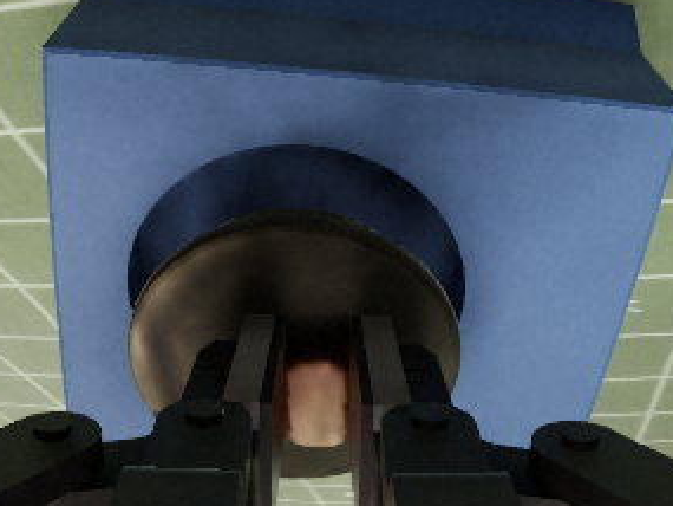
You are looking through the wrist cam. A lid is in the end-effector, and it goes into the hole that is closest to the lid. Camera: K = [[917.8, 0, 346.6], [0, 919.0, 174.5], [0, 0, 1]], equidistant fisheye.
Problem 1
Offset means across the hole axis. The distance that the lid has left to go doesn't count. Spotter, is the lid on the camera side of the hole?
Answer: No
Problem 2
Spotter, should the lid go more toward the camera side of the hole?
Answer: Yes
